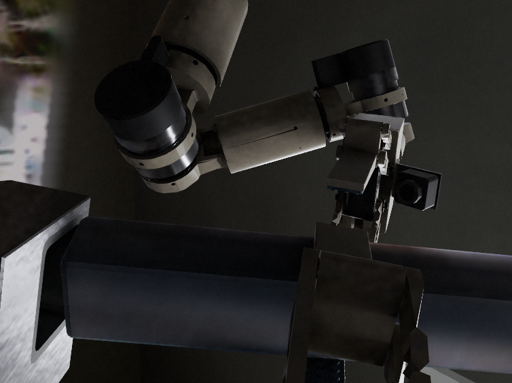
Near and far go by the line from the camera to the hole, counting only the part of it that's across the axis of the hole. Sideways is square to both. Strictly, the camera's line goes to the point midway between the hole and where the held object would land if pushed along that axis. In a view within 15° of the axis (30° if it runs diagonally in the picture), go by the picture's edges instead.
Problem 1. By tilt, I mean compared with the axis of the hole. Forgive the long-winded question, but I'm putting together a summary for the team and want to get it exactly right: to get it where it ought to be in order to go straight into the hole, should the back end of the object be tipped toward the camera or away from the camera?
Toward
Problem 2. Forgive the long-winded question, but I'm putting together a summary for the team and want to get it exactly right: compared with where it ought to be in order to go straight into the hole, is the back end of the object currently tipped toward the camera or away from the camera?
Away
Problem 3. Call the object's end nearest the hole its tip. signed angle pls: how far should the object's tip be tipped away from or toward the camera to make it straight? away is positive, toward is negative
+4°
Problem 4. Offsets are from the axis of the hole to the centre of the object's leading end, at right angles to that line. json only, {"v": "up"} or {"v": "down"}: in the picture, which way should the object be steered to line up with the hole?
{"v": "down"}
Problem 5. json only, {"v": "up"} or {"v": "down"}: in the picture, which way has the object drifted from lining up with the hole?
{"v": "up"}
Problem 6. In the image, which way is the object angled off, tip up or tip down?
Tip down
